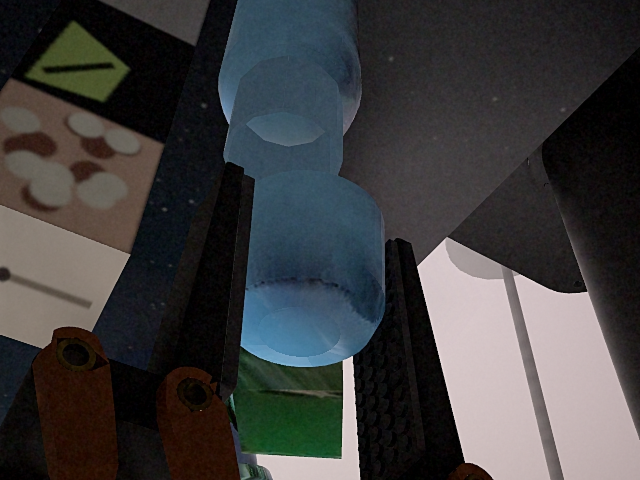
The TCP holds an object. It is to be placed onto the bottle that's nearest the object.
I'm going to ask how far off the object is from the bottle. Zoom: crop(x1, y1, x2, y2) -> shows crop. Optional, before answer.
crop(140, 70, 470, 400)
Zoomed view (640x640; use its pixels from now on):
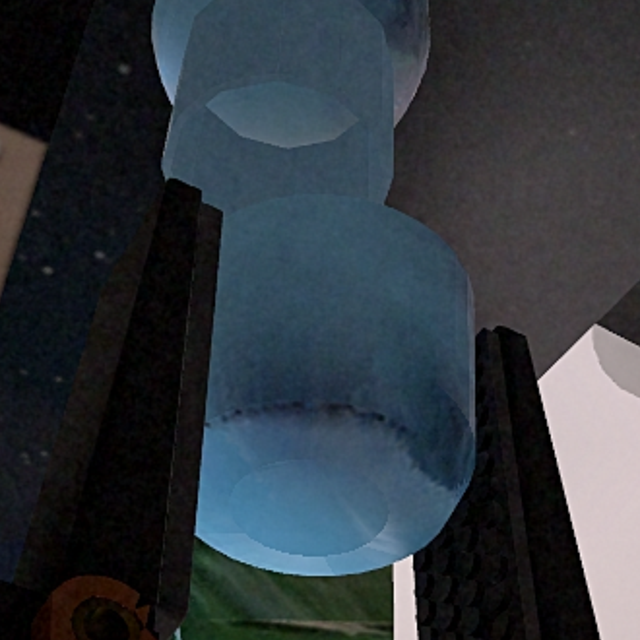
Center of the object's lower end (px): [324, 307]
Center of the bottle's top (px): [277, 173]
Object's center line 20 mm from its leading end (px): [315, 426]
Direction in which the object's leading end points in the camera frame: [0.04, -0.72, 0.69]
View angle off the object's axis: 45.3°
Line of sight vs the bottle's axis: 35.0°
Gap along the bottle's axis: 26.5 mm
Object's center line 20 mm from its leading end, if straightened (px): [318, 415]
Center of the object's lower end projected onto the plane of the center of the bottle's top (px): [330, 188]
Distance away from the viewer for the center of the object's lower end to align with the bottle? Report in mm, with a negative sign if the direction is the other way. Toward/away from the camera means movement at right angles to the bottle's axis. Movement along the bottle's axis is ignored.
-1.9
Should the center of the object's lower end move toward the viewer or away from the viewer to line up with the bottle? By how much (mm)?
1.9 mm toward
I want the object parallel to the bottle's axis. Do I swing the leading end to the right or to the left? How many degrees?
0.8° left
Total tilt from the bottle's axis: 5.3°
